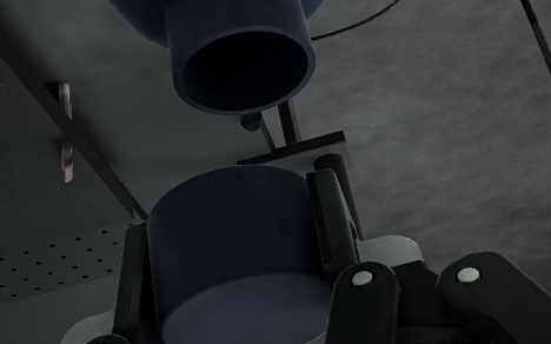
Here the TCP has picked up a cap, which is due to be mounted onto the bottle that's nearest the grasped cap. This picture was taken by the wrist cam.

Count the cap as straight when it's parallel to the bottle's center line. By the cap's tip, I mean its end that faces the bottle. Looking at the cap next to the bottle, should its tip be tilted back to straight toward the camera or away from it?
Its tip should be tilted back toward the camera.
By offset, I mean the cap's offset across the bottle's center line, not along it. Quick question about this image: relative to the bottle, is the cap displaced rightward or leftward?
It's displaced leftward.
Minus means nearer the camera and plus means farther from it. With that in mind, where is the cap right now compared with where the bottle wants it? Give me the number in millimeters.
+13 mm
